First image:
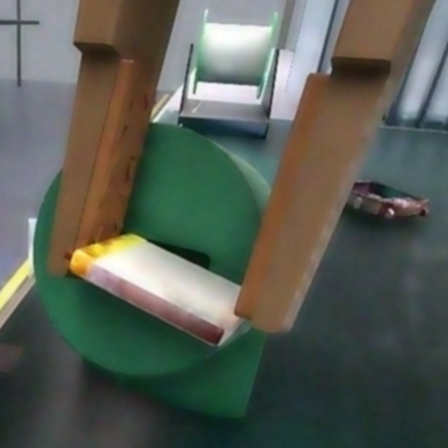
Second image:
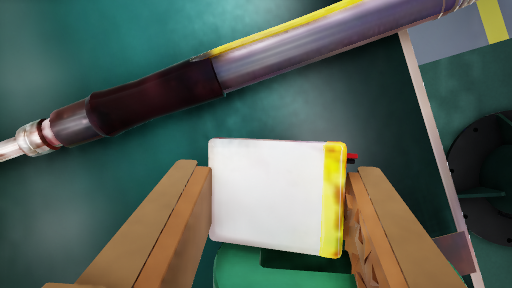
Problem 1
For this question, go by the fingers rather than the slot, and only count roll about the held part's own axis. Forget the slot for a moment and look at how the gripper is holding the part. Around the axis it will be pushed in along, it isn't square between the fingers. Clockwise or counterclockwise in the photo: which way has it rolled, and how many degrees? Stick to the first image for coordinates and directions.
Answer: clockwise, 12 degrees
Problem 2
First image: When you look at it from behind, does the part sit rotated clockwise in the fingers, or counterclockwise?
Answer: clockwise
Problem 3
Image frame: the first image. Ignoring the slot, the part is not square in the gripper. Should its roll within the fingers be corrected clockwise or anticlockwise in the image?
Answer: Anticlockwise
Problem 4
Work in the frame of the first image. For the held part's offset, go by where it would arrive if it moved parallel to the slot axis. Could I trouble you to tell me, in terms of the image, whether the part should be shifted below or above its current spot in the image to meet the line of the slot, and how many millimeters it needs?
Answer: Above, 3.4 mm
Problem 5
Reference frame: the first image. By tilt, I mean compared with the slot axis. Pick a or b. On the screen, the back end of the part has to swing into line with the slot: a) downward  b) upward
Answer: b
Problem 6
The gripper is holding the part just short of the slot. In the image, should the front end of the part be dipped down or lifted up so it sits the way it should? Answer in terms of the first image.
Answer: down
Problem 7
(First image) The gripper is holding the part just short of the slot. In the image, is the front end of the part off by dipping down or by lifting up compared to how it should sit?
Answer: up
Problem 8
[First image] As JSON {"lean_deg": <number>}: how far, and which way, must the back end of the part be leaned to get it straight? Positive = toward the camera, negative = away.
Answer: {"lean_deg": 3}
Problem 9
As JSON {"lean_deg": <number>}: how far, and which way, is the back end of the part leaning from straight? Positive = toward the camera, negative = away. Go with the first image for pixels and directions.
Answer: {"lean_deg": -3}
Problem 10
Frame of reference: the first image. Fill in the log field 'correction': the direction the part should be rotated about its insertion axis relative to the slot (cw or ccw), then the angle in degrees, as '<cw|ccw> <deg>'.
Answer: ccw 12
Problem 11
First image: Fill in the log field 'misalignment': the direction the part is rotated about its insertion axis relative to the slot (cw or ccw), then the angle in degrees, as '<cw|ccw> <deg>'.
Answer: cw 12
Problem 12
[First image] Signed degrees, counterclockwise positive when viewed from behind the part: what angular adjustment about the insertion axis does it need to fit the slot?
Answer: +12
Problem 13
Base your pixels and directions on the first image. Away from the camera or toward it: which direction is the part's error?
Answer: Toward the camera.
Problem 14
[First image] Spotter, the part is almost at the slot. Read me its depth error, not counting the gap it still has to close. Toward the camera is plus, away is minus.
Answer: +11.9 mm
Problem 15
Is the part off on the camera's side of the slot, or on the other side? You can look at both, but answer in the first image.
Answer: the camera's side
